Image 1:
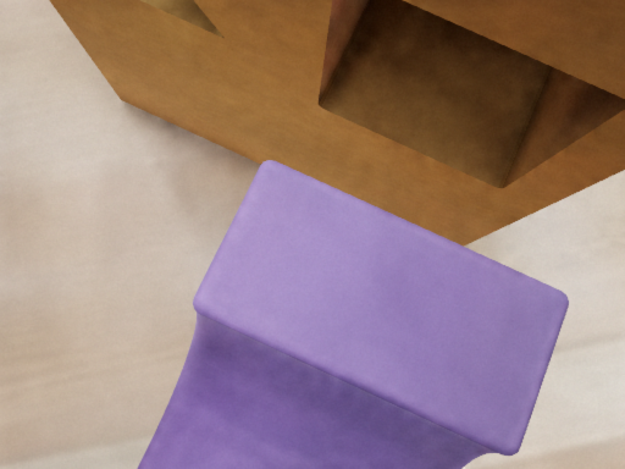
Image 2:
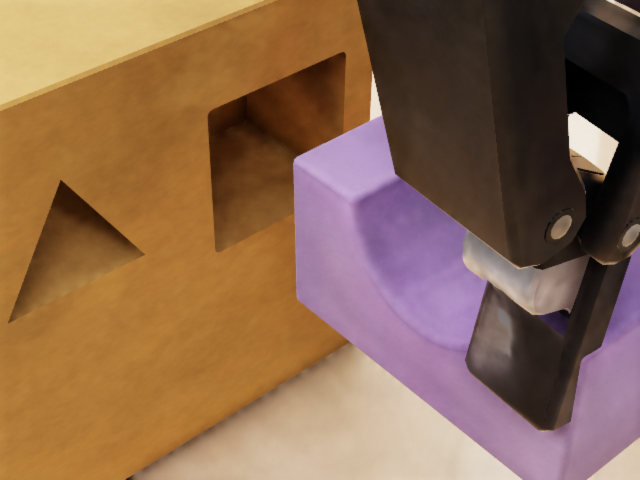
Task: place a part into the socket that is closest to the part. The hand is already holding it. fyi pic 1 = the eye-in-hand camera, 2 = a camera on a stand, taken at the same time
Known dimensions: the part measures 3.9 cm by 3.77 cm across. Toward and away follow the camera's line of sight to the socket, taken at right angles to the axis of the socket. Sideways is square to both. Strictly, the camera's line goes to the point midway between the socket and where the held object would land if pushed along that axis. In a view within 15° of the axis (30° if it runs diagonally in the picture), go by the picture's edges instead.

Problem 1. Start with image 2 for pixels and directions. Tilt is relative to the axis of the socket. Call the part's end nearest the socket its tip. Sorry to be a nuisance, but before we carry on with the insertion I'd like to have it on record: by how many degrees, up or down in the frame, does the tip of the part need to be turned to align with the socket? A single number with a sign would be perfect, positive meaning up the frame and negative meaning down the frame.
+2°
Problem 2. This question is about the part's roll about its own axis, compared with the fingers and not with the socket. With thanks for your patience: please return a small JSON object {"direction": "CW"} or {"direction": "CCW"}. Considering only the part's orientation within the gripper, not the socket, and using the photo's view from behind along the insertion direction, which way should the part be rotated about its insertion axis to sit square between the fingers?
{"direction": "CW"}
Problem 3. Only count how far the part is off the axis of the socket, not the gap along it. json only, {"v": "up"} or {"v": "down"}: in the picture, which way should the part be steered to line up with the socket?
{"v": "down"}
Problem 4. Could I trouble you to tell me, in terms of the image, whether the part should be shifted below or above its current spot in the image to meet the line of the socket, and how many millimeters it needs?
Below, 2.7 mm
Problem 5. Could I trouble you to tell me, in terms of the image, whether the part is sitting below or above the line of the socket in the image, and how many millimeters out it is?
Above, 2.7 mm
